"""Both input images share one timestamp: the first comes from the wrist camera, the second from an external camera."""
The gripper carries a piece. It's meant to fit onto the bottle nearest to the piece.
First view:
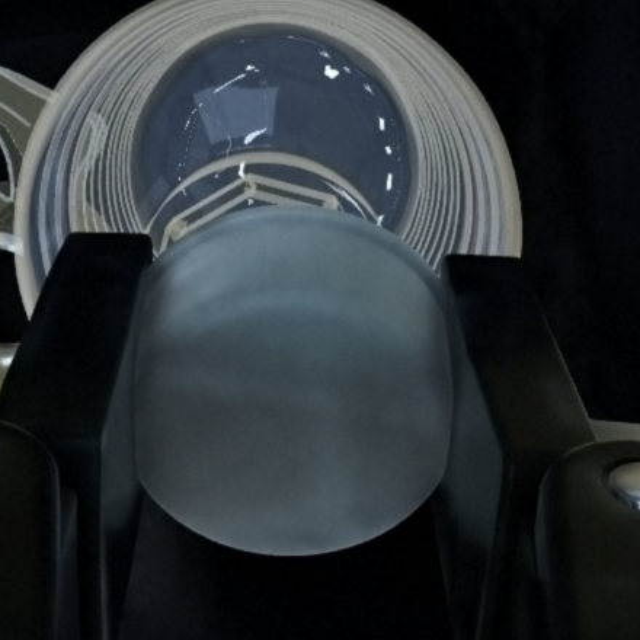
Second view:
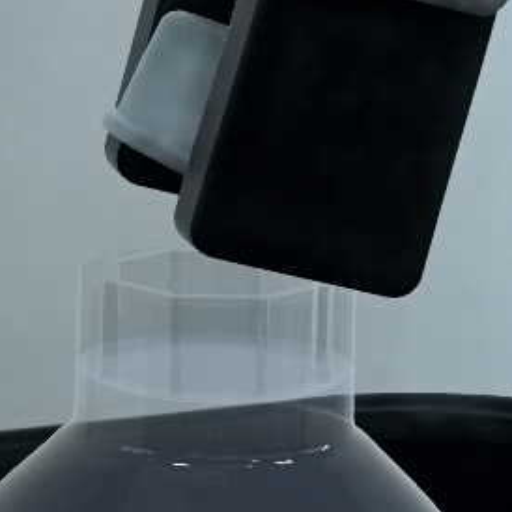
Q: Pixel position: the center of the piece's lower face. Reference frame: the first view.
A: (291, 350)
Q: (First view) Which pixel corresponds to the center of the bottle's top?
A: (265, 301)
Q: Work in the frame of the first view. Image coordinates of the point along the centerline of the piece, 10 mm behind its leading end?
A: (290, 422)
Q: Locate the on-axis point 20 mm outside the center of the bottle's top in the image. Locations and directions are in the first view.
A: (261, 345)
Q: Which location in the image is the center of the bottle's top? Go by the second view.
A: (218, 272)
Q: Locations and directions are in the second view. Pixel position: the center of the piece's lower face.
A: (245, 188)
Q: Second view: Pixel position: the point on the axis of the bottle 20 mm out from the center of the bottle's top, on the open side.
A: (224, 56)
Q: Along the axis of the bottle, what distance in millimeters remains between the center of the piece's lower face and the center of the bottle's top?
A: 7.2 mm
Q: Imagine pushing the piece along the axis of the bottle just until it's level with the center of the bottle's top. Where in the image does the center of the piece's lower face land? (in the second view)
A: (243, 265)
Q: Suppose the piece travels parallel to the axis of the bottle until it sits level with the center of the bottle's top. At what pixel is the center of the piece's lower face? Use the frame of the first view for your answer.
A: (291, 335)
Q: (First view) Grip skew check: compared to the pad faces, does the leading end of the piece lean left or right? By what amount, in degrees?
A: 0°
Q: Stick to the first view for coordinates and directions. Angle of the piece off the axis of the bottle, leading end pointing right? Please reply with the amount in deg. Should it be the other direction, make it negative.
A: 1
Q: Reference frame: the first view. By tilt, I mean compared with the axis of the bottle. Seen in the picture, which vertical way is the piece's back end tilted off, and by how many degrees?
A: Down, 23°
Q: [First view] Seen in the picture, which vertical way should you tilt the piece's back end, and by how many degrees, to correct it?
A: Up, 23°
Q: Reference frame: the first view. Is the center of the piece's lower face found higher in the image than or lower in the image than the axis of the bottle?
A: lower
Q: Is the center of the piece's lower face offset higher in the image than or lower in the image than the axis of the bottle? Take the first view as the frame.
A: lower
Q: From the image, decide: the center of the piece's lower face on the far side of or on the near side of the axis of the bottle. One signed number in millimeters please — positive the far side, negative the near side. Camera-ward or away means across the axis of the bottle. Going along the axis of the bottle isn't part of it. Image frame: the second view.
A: 3.2
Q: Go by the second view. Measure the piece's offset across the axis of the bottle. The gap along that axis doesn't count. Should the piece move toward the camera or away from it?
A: toward
